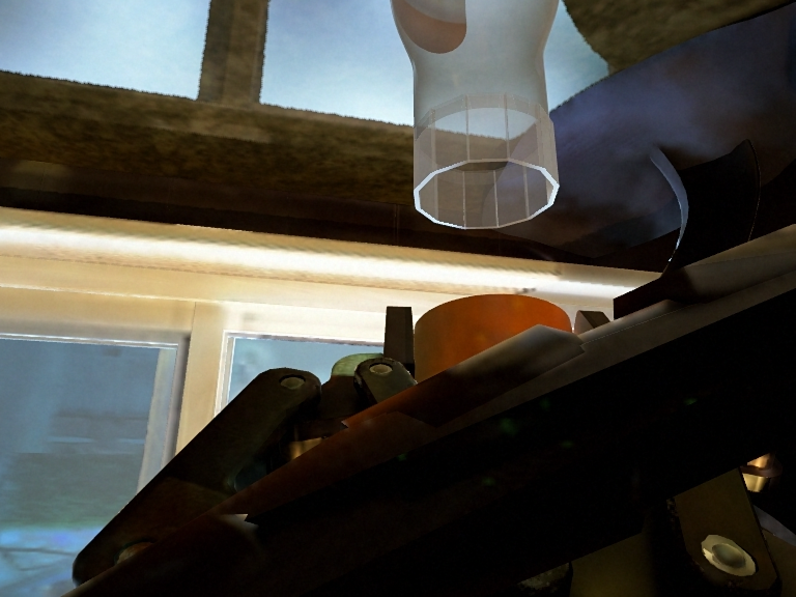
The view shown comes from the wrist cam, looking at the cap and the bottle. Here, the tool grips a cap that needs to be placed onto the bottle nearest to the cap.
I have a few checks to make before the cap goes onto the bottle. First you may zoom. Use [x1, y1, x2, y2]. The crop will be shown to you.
[360, 110, 640, 390]
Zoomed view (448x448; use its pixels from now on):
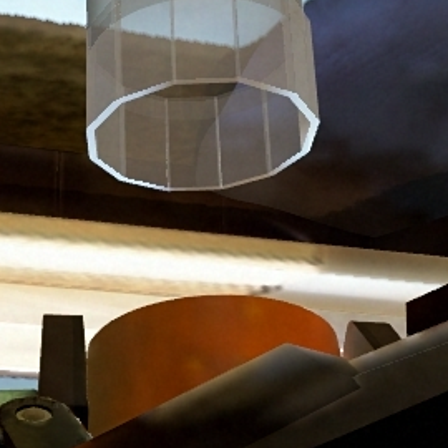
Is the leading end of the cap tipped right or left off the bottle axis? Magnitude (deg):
Left, 1 degree
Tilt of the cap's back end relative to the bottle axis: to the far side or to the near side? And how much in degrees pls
Near side, 8 degrees
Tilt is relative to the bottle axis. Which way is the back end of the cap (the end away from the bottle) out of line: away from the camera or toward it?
Toward it
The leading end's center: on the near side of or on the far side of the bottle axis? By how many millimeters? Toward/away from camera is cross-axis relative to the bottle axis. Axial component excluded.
Far side, 16.7 mm
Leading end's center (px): (210, 351)
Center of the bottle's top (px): (199, 140)
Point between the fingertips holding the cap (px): (207, 361)
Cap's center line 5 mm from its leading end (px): (211, 376)
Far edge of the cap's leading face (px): (212, 396)
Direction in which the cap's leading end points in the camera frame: [0.02, -0.89, 0.46]
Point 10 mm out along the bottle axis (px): (201, 191)
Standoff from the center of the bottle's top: 34.1 mm
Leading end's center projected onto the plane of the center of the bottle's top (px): (202, 182)
